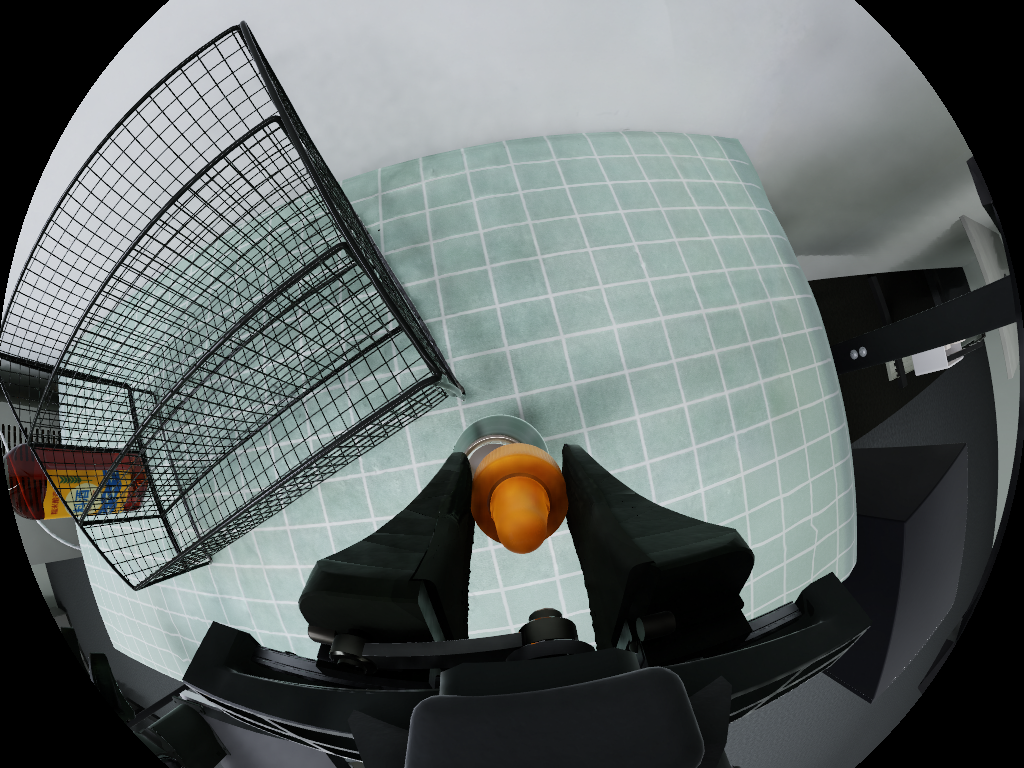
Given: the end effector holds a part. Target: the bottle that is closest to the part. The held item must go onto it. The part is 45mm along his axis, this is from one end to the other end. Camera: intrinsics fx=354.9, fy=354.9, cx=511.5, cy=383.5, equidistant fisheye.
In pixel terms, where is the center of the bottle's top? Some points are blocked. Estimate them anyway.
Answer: (496, 473)
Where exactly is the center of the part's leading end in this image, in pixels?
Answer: (518, 487)
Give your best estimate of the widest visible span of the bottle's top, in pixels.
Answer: 63 px
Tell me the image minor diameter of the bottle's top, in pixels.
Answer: 60 px
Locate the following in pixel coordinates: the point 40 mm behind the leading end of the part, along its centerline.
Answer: (522, 531)
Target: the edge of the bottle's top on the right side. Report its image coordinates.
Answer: (527, 473)
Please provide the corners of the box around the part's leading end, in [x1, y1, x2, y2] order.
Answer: [473, 443, 563, 528]
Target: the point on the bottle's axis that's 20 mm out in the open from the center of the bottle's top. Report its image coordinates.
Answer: (493, 478)
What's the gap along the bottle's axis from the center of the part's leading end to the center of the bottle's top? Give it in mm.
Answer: Can't tell exactly when looking along the axis: roughly 15 to 31 mm. A side view would help.
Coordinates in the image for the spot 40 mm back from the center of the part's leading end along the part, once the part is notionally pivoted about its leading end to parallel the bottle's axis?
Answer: (521, 510)
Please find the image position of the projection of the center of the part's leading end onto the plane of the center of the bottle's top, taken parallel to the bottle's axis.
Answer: (517, 479)
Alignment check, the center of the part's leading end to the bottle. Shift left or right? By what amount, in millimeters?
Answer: Left, 8.7 mm
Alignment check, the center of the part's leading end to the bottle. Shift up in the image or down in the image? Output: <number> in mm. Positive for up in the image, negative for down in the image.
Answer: 2.6
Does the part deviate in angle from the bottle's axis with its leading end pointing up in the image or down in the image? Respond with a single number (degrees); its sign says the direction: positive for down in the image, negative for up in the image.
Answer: -7.6
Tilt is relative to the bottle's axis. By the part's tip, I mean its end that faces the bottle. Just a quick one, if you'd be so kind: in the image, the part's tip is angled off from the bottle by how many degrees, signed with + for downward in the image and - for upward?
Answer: -7.6°
